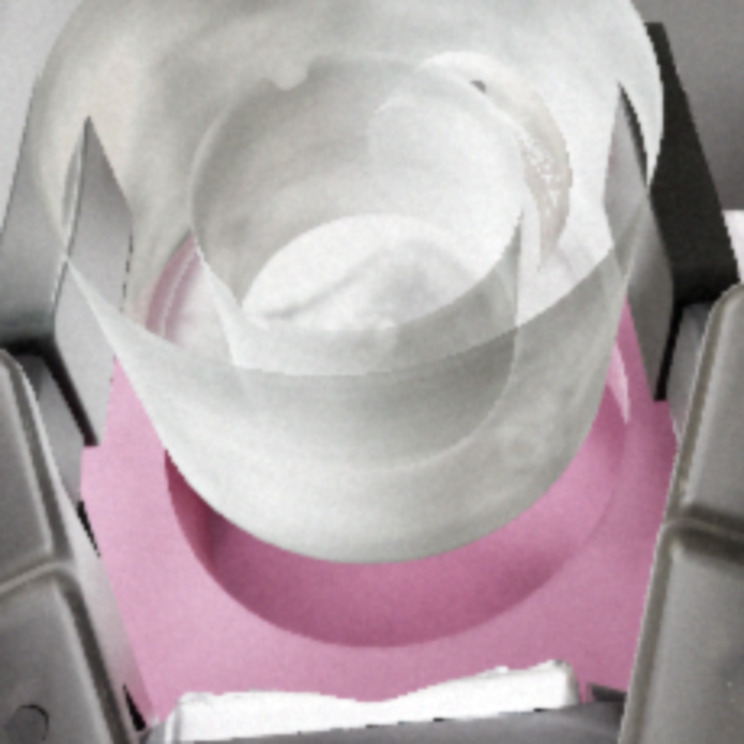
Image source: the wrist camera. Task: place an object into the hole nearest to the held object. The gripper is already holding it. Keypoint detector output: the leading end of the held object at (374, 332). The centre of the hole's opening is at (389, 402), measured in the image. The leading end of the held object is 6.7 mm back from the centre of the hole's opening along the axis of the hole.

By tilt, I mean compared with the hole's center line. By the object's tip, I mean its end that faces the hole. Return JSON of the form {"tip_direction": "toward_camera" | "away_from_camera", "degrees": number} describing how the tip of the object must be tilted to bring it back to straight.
{"tip_direction": "toward_camera", "degrees": 7}
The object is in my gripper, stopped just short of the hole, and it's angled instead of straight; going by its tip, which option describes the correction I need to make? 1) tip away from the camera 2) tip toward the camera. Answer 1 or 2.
2
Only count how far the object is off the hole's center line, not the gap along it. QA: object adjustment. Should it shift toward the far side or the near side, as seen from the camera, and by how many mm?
Near side, 6.0 mm
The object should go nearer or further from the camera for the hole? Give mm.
Nearer, 6.0 mm.
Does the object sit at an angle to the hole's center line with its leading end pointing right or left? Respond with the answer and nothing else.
left
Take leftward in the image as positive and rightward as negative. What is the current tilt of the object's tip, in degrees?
6°
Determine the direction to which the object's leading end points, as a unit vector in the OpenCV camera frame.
[0.07, 0.64, 0.76]
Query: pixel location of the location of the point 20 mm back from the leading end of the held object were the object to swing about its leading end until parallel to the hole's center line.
(339, 237)
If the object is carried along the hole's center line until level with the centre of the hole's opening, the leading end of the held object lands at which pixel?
(385, 360)
